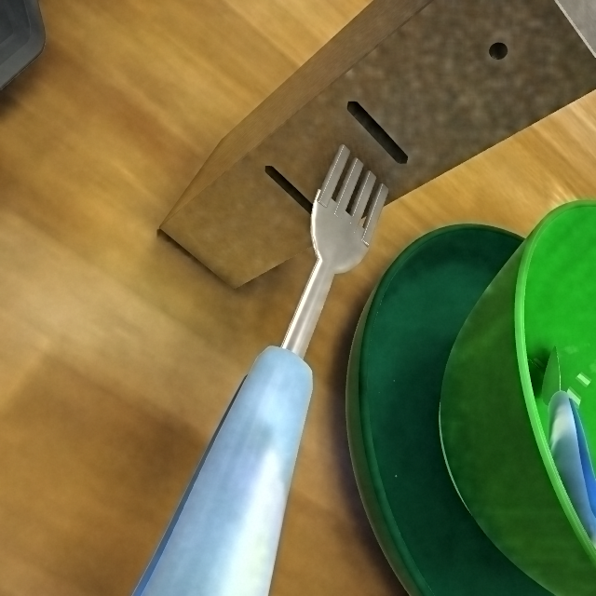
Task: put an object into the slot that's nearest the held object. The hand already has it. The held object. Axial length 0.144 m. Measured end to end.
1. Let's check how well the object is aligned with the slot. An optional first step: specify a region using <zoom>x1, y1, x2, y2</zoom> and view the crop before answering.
<zoom>150, 70, 500, 420</zoom>
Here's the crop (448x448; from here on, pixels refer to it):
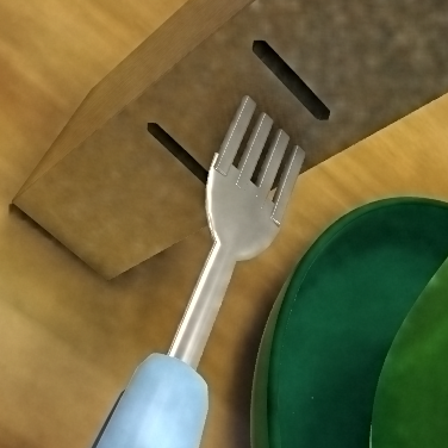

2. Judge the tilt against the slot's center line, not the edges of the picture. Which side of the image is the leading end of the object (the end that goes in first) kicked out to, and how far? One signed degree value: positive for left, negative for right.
2°

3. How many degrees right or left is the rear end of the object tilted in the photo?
2° right.
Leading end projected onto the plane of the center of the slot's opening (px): (277, 120)
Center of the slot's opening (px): (291, 81)
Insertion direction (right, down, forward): [0.35, -0.74, 0.58]

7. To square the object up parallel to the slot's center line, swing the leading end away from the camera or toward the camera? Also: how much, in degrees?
Away, 4°
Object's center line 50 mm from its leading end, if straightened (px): (185, 321)
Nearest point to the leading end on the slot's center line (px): (289, 85)
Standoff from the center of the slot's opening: 1.4 mm

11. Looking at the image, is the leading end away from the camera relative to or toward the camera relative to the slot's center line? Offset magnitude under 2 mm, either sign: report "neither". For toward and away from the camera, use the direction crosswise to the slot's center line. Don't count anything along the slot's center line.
Away
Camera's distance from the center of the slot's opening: 15.0 cm
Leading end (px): (275, 125)
